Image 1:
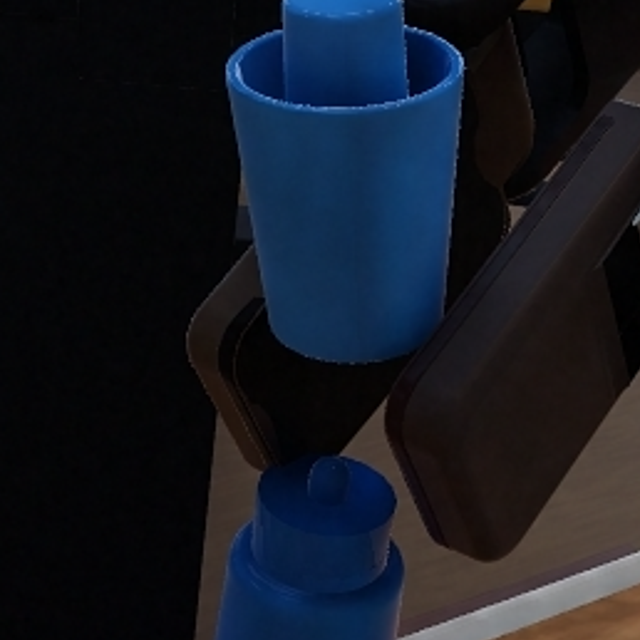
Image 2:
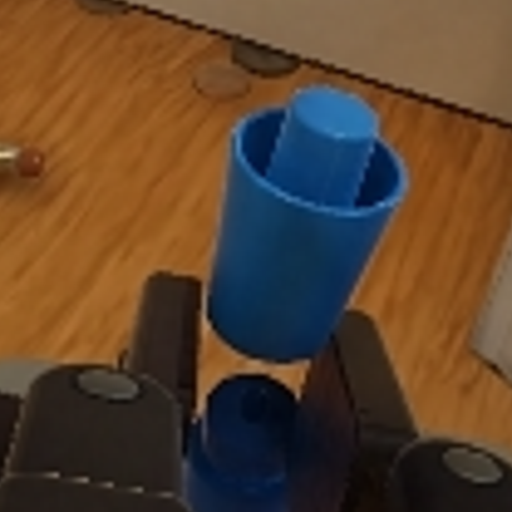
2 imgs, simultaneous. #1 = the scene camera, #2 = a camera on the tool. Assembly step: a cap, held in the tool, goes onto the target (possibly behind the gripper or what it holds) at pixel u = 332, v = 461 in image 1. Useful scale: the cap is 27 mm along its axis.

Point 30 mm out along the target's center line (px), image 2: (284, 214)
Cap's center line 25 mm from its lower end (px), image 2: (328, 131)
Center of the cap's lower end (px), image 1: (356, 318)
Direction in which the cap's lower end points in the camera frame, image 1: [0.00, 0.81, 0.59]
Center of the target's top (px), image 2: (255, 394)
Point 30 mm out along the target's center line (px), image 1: (379, 145)
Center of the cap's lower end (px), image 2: (267, 319)
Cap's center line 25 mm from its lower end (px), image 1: (343, 25)
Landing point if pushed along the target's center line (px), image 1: (335, 460)
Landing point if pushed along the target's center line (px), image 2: (255, 396)
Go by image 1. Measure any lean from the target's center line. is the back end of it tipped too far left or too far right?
left
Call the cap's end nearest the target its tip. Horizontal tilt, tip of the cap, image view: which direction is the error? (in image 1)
Right
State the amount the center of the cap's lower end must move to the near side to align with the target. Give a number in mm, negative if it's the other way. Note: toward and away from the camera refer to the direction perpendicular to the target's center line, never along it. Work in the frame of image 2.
-0.4
